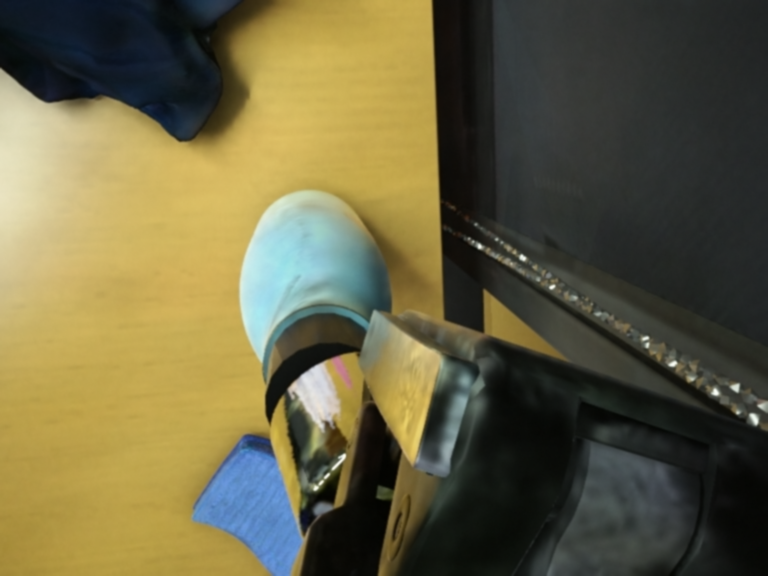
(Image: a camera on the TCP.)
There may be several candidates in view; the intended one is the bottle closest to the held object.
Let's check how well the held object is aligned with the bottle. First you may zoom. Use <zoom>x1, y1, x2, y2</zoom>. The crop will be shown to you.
<zoom>190, 220, 480, 510</zoom>
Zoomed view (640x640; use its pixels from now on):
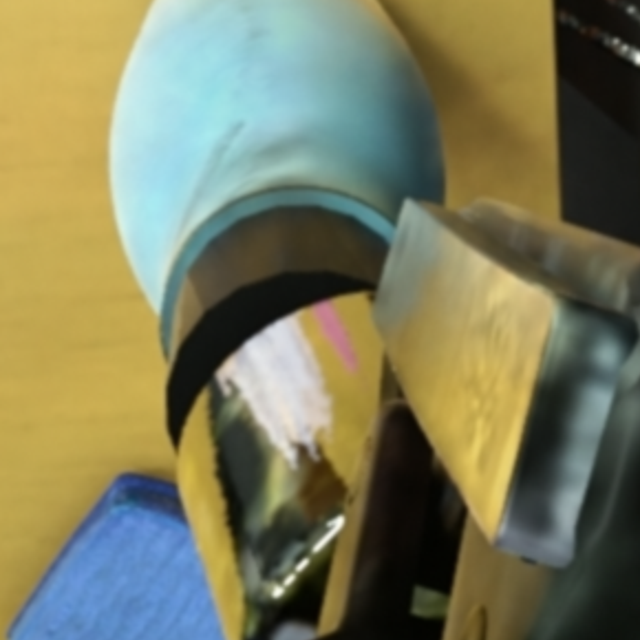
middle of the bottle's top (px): x=307, y=403
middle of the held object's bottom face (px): x=349, y=436
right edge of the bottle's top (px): x=446, y=380
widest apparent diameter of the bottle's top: 283 px
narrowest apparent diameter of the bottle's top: 259 px
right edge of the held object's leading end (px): x=510, y=386
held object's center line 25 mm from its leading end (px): x=426, y=597
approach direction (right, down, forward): [-0.13, -0.23, 0.97]
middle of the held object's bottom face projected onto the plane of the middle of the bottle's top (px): x=341, y=392
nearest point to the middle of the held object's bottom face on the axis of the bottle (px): x=312, y=448
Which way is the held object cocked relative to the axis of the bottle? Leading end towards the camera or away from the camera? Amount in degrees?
towards, 18 deg
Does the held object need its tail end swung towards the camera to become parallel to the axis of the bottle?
yes
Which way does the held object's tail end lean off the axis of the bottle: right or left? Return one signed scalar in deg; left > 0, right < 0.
-11
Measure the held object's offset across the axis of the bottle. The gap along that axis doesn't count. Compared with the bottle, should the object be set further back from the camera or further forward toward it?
Further back
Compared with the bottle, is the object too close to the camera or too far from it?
Too close
